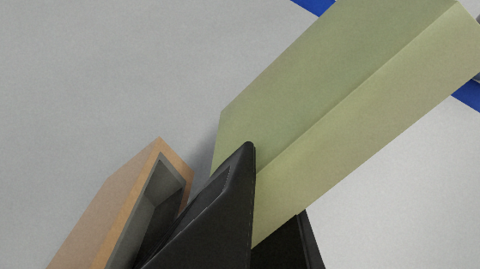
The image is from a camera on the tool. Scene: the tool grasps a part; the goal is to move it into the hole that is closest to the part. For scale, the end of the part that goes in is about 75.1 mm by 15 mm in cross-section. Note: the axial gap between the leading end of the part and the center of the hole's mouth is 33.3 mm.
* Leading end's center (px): x=227, y=167
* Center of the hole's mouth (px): x=151, y=225
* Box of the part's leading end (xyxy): [201, 112, 243, 259]
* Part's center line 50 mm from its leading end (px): x=339, y=72
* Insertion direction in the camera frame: [-0.77, 0.62, 0.18]
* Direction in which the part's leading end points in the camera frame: [-0.72, 0.65, 0.24]
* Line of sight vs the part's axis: 67°
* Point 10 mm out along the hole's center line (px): x=172, y=209
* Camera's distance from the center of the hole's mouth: 14.5 cm
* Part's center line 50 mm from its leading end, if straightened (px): x=344, y=78
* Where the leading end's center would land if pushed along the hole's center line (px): x=158, y=219
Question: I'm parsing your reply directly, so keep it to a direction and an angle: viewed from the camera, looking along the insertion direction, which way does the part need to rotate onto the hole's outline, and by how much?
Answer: clockwise 2°
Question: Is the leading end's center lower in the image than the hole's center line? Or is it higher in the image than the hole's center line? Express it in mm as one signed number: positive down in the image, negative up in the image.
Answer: 0
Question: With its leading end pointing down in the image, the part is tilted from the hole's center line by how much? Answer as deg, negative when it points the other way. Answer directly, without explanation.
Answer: 3
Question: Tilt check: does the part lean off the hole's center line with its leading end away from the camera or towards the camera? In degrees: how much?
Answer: Away, 4°
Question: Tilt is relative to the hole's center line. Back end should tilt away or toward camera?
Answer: away
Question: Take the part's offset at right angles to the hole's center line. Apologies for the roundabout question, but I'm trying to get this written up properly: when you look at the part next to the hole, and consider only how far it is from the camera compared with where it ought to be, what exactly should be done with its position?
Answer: Move it closer to the camera
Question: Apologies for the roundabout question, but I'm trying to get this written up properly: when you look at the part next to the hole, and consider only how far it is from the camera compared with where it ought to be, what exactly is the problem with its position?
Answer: It's too far from the camera
